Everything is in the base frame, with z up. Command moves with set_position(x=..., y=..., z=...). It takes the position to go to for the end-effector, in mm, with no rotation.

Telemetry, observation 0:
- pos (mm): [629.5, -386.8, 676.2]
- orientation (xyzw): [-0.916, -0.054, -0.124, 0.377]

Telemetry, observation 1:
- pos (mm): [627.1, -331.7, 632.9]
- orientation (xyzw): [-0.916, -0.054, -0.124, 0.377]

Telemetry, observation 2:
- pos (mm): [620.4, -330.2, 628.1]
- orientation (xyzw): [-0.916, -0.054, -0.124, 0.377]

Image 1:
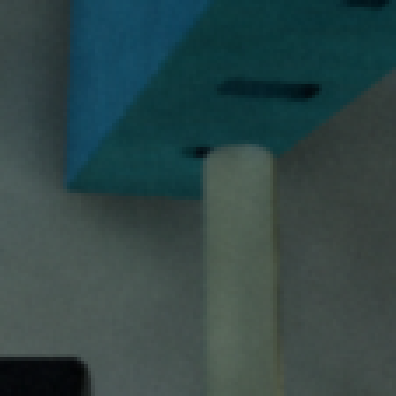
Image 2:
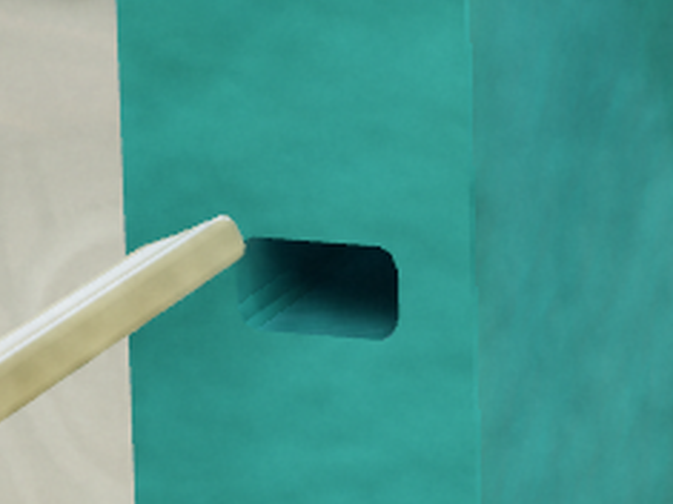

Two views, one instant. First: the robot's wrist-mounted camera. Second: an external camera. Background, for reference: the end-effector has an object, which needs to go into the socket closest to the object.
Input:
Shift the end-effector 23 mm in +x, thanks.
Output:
set_position(x=643.4, y=-330.2, z=628.1)
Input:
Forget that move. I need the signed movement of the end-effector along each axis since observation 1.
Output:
[-6.7, 1.5, -4.8]
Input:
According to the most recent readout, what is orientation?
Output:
[-0.916, -0.054, -0.124, 0.377]
